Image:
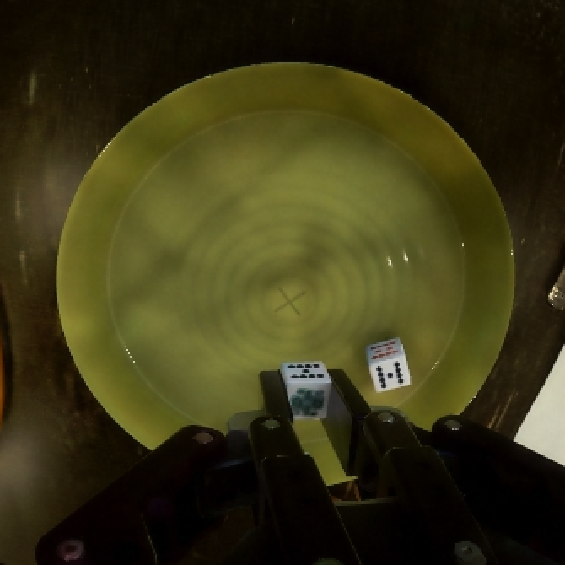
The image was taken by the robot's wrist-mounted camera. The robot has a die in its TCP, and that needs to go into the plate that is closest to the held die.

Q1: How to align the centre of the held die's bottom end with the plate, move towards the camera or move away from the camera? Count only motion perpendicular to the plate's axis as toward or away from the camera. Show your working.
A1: Leading end at (299, 379), plate at (291, 315)
Gap along the axis ≈ 19.1 mm
Pushed straight in, it lands at (296, 353)
Its miss has a component of 38.7 px away from the camera
Scale that way ≈ 2.25 px/mm
Offset = 38.7 / 2.25 = 17.2 mm
Final answer: Towards
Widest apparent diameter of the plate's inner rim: 438 px
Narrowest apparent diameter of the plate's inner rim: 406 px
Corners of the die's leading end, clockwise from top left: (280, 360), (323, 360), (318, 398), (277, 398)
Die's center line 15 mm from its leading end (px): (306, 402)
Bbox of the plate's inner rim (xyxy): [66, 73, 504, 481]
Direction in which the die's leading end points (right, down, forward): [-0.03, -0.50, 0.86]
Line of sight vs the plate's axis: 26°
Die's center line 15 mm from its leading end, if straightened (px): (302, 404)
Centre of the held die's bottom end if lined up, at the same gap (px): (294, 338)
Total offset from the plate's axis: 17.2 mm
